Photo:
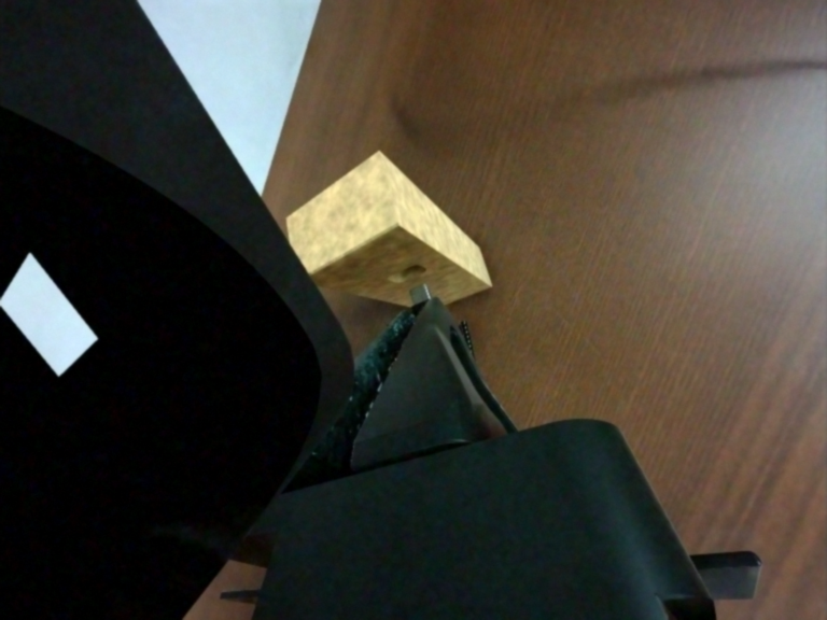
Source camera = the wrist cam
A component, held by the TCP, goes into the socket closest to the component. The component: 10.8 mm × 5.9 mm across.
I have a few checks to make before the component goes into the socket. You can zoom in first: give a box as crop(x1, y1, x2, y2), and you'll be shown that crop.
crop(360, 230, 470, 340)
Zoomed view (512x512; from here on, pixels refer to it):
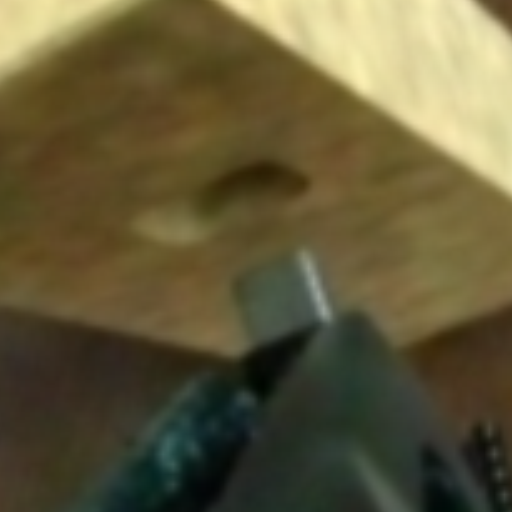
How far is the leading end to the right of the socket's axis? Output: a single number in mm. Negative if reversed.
2.9
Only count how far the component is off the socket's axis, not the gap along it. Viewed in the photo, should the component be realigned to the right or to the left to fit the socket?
Left
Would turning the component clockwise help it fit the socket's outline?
No.
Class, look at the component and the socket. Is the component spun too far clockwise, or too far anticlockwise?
clockwise
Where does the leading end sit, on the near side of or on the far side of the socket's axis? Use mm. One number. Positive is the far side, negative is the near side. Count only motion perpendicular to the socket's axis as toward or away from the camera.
-0.5
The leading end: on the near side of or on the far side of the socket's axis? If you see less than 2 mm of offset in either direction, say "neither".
neither
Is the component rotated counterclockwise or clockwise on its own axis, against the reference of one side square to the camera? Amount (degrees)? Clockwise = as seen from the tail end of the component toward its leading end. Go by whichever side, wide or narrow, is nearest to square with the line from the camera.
Counterclockwise, 7.0 degrees
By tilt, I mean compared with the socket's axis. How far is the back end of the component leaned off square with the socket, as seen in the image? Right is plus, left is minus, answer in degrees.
4.7°
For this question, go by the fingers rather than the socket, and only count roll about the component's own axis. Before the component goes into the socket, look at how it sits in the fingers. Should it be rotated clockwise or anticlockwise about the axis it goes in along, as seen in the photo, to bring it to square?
It should be rotated anticlockwise.
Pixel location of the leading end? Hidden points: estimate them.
(270, 266)
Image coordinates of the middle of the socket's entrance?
(221, 205)
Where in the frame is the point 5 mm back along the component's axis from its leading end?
(288, 315)
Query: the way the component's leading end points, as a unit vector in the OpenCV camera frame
[-0.32, -0.90, 0.30]
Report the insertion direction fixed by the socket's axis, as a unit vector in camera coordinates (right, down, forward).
[-0.24, -0.94, 0.25]
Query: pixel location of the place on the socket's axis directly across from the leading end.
(239, 276)
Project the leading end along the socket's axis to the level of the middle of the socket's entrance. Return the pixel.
(251, 195)
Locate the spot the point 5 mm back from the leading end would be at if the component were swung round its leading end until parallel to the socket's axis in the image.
(284, 317)
